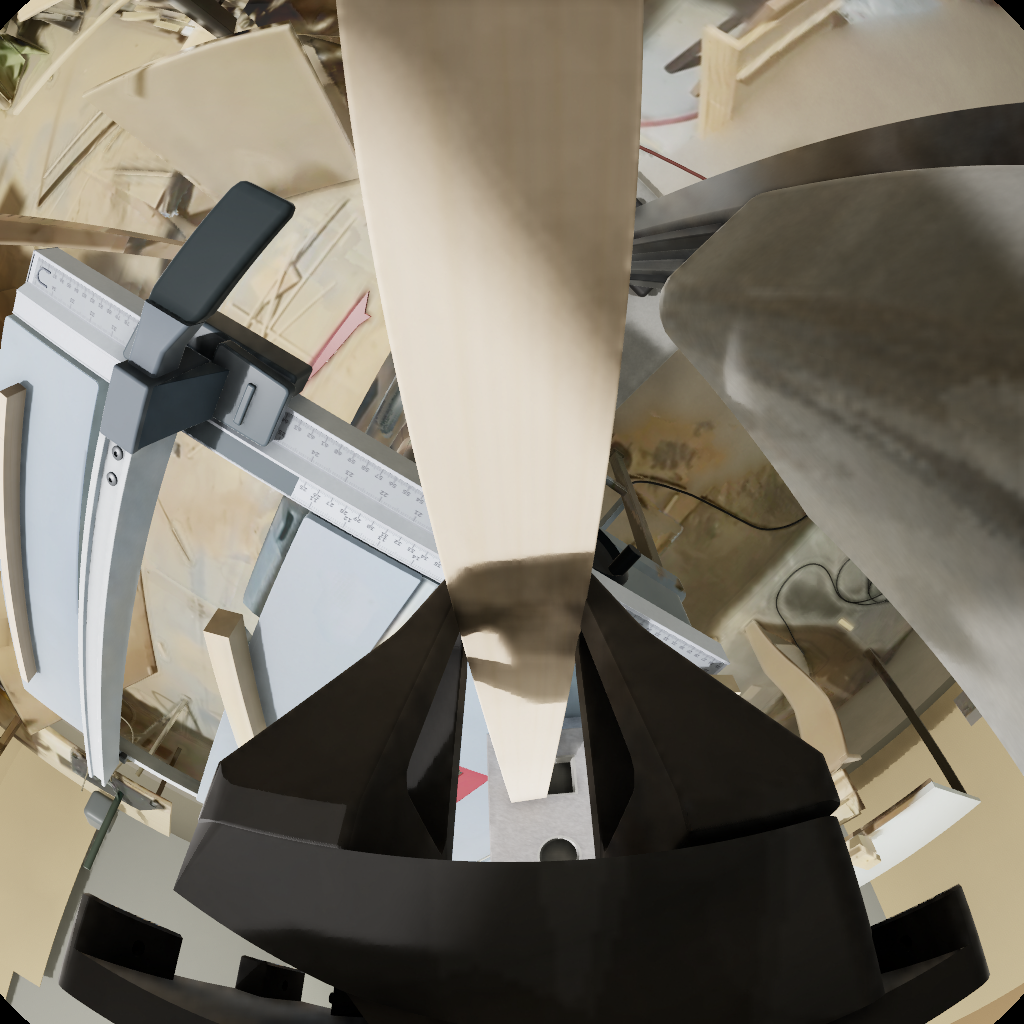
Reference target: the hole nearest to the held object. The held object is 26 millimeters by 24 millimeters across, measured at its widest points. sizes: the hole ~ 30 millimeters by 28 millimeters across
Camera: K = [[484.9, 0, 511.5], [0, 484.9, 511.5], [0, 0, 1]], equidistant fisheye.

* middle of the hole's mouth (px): (553, 776)
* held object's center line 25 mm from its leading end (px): (526, 779)
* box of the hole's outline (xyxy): [532, 756, 575, 795]
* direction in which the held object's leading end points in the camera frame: [0.04, 0.66, 0.75]
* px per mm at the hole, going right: 1.4

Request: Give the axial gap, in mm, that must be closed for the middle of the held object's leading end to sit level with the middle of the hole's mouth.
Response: Unclear when looking along the axis: probably 0 to 28 mm. A look from the side would settle it.
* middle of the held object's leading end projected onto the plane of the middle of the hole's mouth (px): (526, 784)
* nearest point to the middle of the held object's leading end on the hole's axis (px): (553, 775)

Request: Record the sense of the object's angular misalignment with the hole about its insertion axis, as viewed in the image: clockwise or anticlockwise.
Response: anticlockwise

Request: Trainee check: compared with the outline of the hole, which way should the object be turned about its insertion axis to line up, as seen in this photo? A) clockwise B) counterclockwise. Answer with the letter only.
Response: A

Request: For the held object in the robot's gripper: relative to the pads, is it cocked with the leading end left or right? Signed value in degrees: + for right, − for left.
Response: 0.4

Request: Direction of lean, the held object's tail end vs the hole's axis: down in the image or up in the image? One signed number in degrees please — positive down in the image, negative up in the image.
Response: -1.1

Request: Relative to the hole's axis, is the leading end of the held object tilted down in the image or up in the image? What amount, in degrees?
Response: 1.1 degrees down

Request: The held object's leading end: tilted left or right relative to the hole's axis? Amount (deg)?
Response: 0.6 degrees left

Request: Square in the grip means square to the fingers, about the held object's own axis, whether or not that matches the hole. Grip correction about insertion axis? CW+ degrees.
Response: +8.0°

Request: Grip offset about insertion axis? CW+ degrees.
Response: -8.0°

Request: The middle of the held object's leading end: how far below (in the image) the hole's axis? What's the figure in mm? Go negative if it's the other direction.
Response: 6.3

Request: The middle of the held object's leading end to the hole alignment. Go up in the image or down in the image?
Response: up
